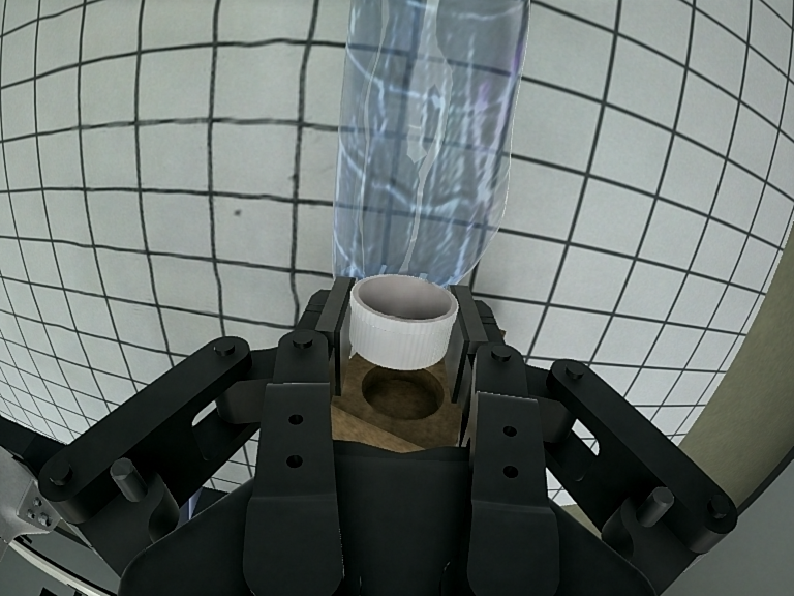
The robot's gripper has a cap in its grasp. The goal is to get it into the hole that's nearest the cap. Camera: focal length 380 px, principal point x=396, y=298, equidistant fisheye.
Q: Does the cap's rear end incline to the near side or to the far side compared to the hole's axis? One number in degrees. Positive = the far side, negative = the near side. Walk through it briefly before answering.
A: Leading end at x=398, y=342
10 mm back along its center line: x=402, y=315
If it were straight, that would be at x=402, y=316
The difference has a component of 1.1 px to the far side
At about 1.76 px/mm, that's 1.1 / 1.76 = 0.6 mm
Its rear end leans asin(0.6 / 10) = 3° that way, so its leading end points to the near side
So: 3
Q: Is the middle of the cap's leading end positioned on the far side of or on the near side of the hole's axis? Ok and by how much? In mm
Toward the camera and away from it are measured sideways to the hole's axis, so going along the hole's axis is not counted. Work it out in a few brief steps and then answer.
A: Leading end at x=398, y=342, hole at x=403, y=389
Gap along the axis ≈ 28.5 mm
Pushed straight in, it lands at x=387, y=404
Its miss has a component of 18.3 px to the near side
Scale that way ≈ 1.86 px/mm
Offset = 18.3 / 1.86 = 9.8 mm
So: 9.8 mm to the near side
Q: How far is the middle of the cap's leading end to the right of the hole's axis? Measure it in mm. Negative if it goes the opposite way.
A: -4.7
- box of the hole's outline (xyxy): [361, 362, 444, 420]
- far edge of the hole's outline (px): x=407, y=363
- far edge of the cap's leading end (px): x=403, y=319
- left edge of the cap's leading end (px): x=350, y=334
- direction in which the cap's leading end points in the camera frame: [-0.13, 0.89, 0.43]
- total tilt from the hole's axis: 4 degrees
